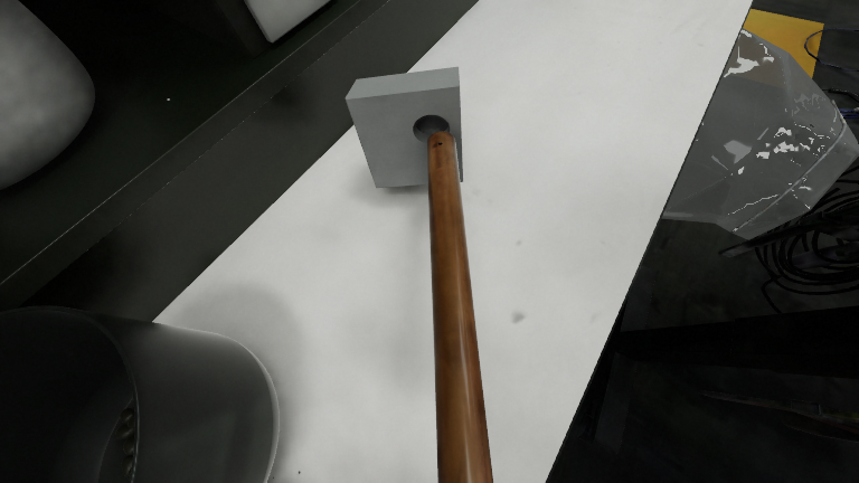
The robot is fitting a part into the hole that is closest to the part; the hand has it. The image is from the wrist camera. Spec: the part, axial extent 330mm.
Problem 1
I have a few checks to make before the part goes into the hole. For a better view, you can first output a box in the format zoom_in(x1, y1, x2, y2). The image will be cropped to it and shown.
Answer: zoom_in(380, 80, 500, 200)
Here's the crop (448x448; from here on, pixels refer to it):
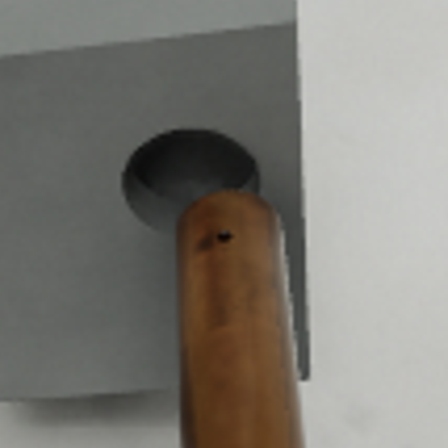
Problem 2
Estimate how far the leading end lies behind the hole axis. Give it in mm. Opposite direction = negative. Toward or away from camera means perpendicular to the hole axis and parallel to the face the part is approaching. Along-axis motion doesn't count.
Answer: +4
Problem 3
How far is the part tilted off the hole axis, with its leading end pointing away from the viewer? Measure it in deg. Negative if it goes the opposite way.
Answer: 0
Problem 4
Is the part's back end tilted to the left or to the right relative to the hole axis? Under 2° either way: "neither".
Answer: Right
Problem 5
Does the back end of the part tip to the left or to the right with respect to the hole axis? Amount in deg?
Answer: Right, 3°
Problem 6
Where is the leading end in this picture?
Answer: (227, 222)
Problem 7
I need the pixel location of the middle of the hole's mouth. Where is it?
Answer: (191, 185)
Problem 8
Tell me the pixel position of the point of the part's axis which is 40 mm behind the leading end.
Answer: (238, 379)
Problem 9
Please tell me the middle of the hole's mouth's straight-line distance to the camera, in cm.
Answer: 16.8 cm
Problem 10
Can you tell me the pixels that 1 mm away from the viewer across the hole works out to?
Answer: 6.2
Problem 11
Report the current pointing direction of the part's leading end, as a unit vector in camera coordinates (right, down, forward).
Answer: [-0.01, -0.76, 0.65]
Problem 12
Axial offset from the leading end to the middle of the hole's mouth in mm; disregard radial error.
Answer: 2 mm
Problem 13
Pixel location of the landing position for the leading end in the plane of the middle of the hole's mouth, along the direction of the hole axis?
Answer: (227, 214)
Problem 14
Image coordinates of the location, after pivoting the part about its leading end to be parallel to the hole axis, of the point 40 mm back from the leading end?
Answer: (220, 380)
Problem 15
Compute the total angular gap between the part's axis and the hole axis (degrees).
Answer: 3°
